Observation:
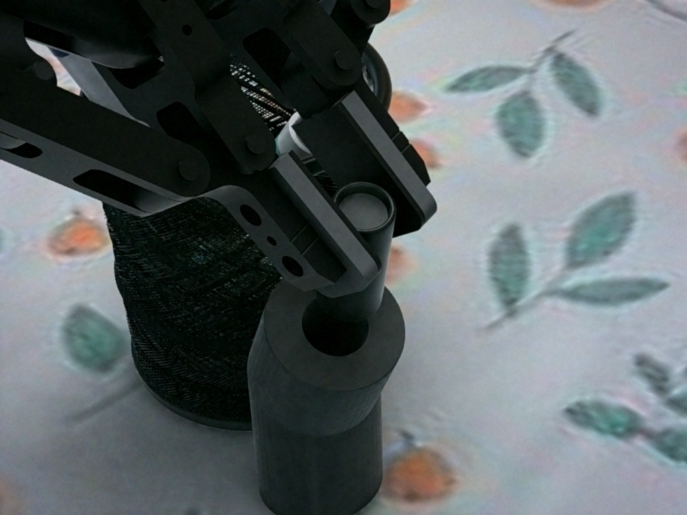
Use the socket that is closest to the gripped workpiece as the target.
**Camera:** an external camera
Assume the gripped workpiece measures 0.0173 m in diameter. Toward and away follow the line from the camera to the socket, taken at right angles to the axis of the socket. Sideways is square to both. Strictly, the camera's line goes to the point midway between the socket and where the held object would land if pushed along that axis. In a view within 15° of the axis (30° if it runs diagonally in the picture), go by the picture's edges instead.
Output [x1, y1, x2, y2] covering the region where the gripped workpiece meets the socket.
[220, 180, 480, 440]
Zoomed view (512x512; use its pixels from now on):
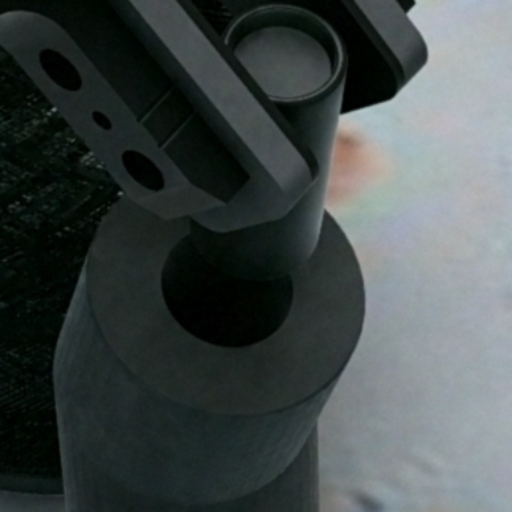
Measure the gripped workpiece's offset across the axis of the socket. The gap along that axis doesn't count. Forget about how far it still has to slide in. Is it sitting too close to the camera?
No
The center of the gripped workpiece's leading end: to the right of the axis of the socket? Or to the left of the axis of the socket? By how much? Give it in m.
0.000 m
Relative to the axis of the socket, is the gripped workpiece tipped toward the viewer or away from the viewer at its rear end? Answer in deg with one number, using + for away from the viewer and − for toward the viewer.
3
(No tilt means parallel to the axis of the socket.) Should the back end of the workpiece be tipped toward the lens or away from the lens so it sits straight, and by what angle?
Toward the lens, 3°
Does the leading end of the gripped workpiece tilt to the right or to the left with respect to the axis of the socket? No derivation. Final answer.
Right
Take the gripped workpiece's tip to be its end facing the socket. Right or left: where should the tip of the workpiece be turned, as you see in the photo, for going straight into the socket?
left
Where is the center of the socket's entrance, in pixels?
(227, 285)
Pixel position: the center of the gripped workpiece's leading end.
(254, 226)
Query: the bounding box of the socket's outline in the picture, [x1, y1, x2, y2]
[161, 225, 293, 347]
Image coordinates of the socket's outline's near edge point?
(203, 340)
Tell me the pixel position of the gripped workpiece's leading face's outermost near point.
(231, 276)
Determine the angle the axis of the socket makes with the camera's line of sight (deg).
28
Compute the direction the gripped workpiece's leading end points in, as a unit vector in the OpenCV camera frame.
[-0.09, 0.56, 0.82]
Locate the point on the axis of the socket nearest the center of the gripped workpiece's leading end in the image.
(239, 259)
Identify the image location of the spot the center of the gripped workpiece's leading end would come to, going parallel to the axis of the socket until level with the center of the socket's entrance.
(242, 253)
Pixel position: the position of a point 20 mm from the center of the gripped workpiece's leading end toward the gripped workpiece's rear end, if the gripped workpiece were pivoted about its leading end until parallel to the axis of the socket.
(284, 156)
